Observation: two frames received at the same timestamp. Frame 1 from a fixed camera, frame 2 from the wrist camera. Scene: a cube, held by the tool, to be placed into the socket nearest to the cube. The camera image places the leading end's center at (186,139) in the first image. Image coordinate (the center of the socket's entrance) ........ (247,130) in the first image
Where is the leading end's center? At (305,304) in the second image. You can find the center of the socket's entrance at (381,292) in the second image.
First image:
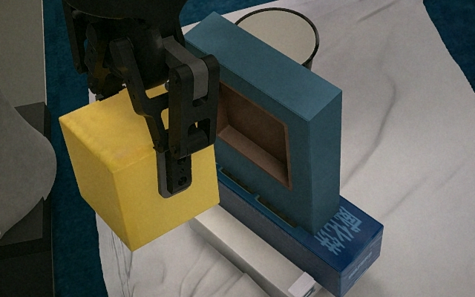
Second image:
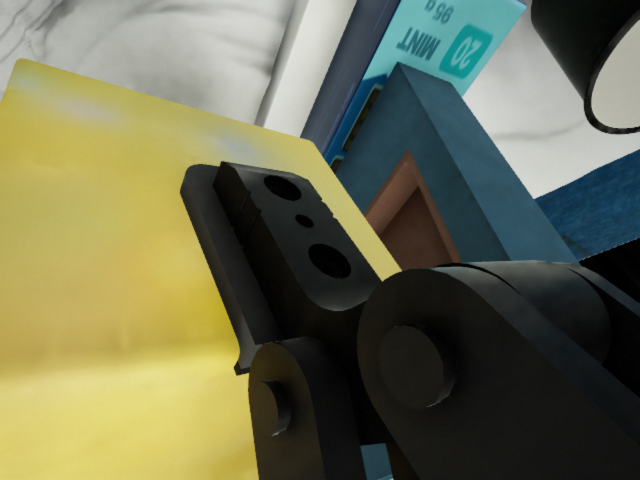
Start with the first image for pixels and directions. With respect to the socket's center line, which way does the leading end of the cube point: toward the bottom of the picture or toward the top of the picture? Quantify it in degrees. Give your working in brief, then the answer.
Leading end at (186,139)
50 mm back along its center line: (123,172)
If it were straight, that would be at (131,186)
The difference has a component of 15.9 px toward the top of the picture
At about 1.54 px/mm, that's 15.9 / 1.54 = 10.3 mm
Its rear end leans asin(10.3 / 50) = 12° that way, so its leading end points toward the bottom of the picture
Answer: down, 12 degrees

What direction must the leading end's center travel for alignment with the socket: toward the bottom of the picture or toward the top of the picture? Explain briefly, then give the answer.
Leading end at (186,139), socket at (247,130)
Gap along the axis ≈ 41.1 mm
Pushed straight in, it lands at (228,102)
Its miss has a component of 33.3 px toward the top of the picture
Scale that way ≈ 1.41 px/mm
Offset = 33.3 / 1.41 = 23.6 mm
Answer: down

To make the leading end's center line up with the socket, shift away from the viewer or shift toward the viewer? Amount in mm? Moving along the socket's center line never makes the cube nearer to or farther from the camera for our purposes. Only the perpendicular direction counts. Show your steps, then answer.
The first image: leading end at (186,139), socket at (247,130)
The second image: leading end at (305,304), socket at (381,292)
Let g be the gap along the axis, d the offset away from the first image's camera, and s the offset downward in the first image
s ≈ -23.6 mm
In the first image it looks 34.8 mm out along the axis: 0.92 g + 0.38 d + 0.01 s = 34.8
In the second image it looks 6.2 mm across the axis (down is positive): -1.0 d + 0.05 s = 6.2
Solving: g = 41.1 mm, d = -7.4 mm
Answer: away, 7.4 mm

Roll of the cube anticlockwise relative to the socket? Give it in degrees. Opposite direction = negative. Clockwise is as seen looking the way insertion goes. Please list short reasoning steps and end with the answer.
Across its leading end, its midline runs from (180,97) to (191,177)
Matched to the socket, that would run from (185,101) to (187,172)
So it's rolled about 9° anticlockwise
Answer: 9

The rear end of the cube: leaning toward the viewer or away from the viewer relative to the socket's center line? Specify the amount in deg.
toward, 5 degrees

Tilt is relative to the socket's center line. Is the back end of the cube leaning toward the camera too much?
Yes
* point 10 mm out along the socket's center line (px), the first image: (237,139)
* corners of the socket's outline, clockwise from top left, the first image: (202,69), (284,125), (289,187), (217,134)
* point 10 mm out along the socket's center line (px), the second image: (359,289)
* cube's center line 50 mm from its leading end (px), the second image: (112,308)
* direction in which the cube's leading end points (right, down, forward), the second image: [0.82, 0.09, 0.57]
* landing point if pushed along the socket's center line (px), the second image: (418,315)

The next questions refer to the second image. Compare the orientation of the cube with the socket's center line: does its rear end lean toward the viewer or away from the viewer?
toward

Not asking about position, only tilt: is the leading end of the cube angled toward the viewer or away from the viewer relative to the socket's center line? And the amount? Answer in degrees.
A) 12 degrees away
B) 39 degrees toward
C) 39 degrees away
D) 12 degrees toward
A

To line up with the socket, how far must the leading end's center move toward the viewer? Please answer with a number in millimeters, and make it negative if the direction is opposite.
-23.8

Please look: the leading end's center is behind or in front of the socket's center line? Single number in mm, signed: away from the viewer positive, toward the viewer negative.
-23.8
